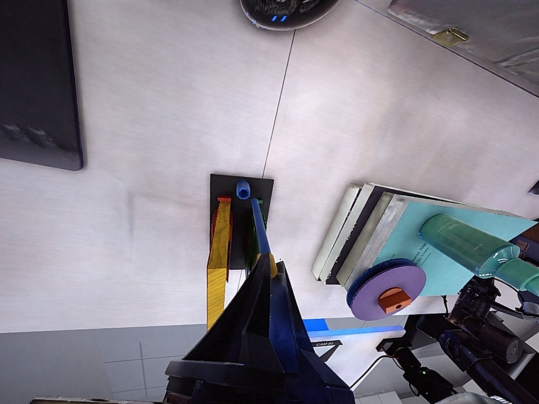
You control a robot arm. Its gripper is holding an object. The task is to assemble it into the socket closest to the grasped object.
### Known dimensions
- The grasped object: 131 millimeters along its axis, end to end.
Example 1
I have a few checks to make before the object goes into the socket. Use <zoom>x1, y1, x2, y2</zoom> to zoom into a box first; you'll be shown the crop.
<zoom>220, 150, 320, 250</zoom>
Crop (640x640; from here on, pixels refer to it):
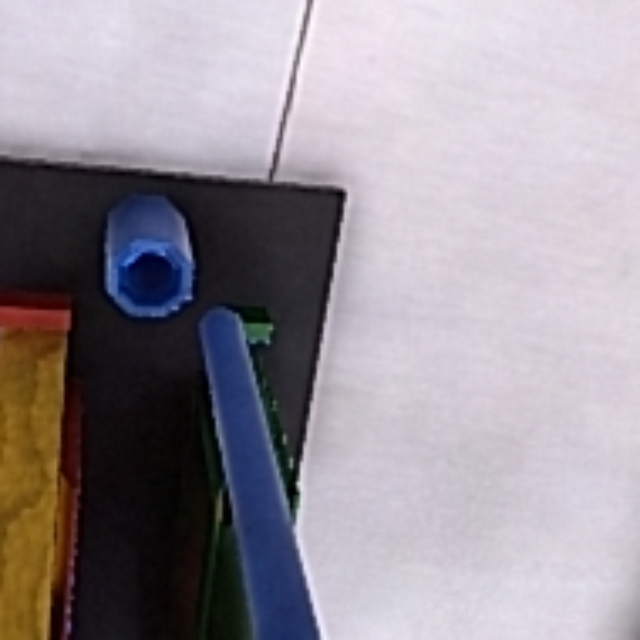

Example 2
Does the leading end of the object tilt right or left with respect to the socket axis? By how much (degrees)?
0°

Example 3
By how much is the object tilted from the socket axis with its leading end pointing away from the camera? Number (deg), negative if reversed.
-1

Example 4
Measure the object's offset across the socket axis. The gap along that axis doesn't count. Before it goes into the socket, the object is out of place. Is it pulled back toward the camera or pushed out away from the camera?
Pushed out

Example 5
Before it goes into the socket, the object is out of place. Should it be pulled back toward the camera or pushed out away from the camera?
Pulled back
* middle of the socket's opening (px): (150, 279)
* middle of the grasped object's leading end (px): (219, 321)
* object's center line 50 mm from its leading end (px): (245, 441)
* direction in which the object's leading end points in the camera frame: [-0.17, -0.45, 0.88]
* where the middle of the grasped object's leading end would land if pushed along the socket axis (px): (218, 318)
